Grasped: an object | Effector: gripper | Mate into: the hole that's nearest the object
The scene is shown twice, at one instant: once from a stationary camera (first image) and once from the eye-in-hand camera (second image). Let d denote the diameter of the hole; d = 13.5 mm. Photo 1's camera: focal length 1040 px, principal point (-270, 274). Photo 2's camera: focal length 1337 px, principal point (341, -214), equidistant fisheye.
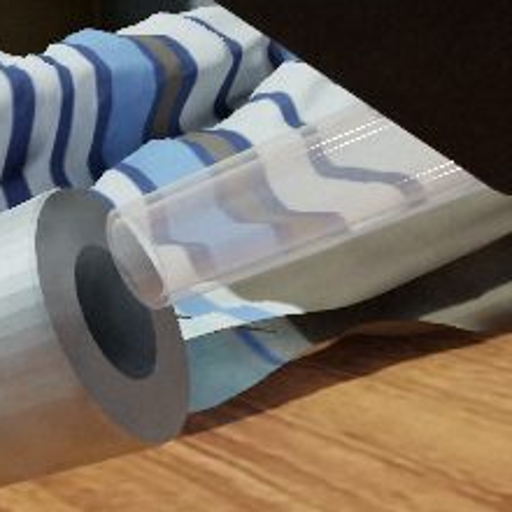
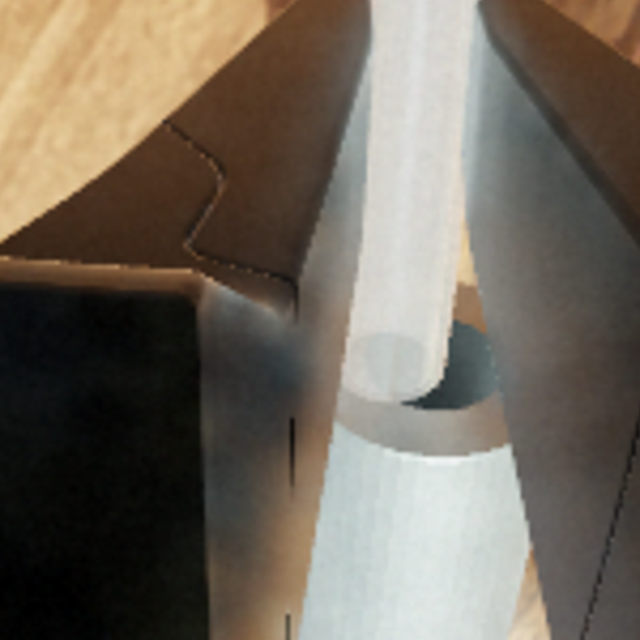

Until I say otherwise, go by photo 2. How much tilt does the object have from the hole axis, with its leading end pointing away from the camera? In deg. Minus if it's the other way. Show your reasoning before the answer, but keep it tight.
If it were straight, the object would be seen about 46° from end-on
It's seen about 46° from end-on
Its tail end leans 46 - 46 = 0°
Answer: 0

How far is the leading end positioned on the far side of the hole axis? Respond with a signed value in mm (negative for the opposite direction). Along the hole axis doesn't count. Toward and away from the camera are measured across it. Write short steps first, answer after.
Photo 2: leading end at (387, 362), hole at (434, 362)
Photo 1: leading end at (137, 258), hole at (116, 311)
Let g be the gap along the axis, d the offset away from photo 2's camera, and s the offset to the right in photo 2
s ≈ -4.4 mm
In photo 2 it looks -0.6 mm out along the axis: 0.73 g + 0.69 d + 0.02 s = -0.6
In photo 1 it looks -4.0 mm across the axis (down is positive): 0.98 d + 0.19 s = -4.0
Solving: g = 2.4 mm, d = -3.2 mm
Answer: -3.2
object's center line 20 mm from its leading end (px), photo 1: (356, 169)
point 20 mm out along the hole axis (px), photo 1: (337, 231)
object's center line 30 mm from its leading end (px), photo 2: (413, 101)
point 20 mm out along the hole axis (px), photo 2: (455, 201)
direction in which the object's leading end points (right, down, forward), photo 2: [-0.05, 0.94, 0.34]
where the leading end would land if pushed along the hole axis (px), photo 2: (386, 380)
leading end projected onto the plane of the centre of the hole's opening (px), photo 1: (116, 266)

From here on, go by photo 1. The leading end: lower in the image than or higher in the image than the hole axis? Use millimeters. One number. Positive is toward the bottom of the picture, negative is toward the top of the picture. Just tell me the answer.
-4.0

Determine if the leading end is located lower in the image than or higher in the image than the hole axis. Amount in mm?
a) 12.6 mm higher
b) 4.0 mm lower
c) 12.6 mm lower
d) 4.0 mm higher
d
